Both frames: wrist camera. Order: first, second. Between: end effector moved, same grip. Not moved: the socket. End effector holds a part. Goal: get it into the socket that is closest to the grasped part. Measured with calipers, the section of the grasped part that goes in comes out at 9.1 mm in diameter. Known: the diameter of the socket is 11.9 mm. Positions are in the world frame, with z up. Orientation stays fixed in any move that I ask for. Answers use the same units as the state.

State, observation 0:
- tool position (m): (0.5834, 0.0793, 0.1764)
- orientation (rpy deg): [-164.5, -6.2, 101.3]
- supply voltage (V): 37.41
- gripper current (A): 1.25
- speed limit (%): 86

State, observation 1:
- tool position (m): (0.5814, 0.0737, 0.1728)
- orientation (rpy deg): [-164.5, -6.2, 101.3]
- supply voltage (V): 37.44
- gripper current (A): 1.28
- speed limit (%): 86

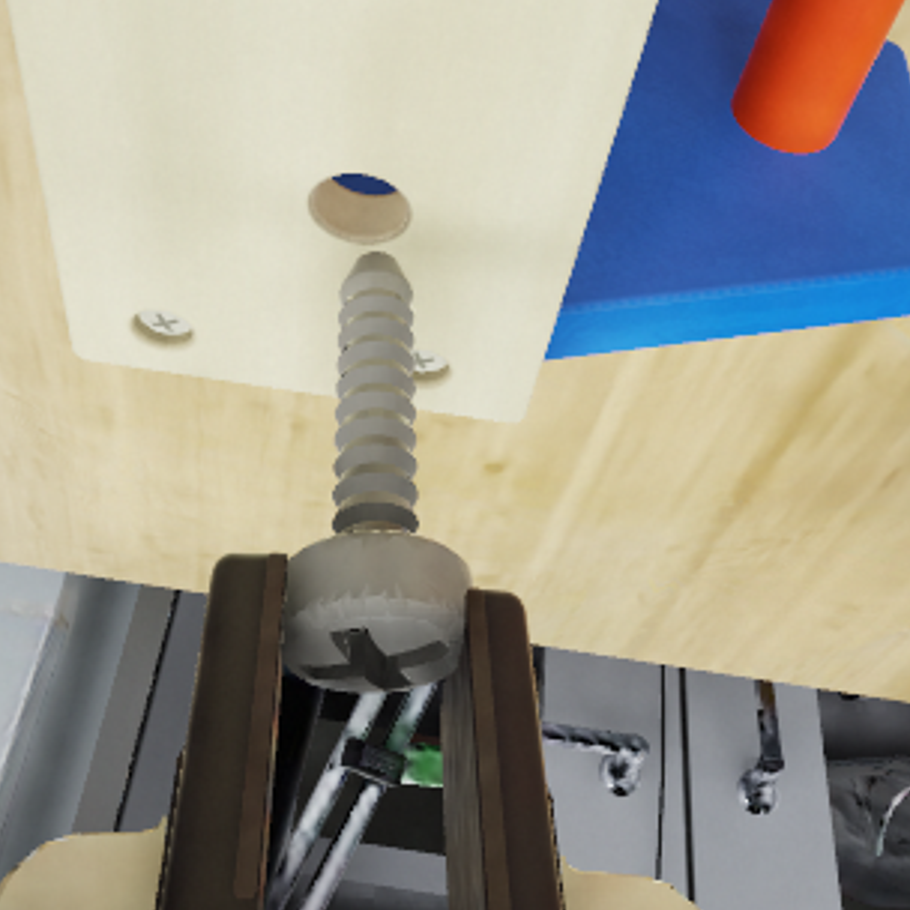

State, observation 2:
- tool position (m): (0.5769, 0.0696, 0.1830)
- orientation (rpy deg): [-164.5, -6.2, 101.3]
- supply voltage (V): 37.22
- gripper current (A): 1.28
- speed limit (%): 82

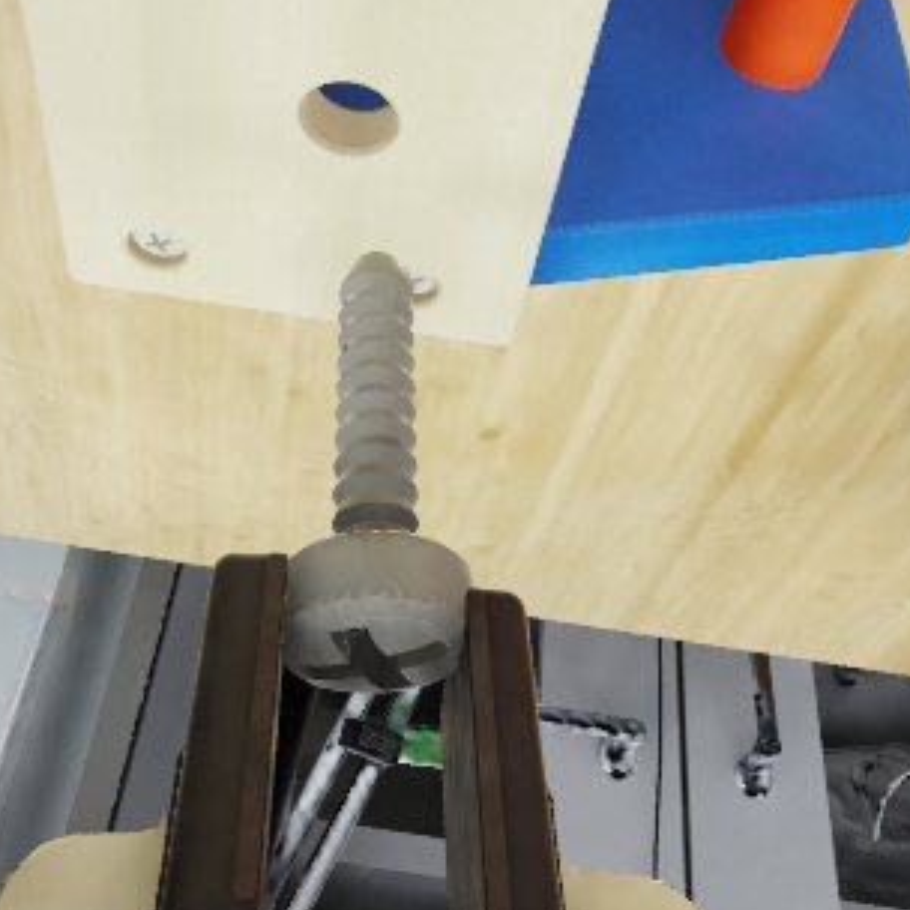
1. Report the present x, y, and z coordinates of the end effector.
(0.5769, 0.0696, 0.1830)
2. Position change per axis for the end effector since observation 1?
(-0.0045, -0.0041, 0.0102)
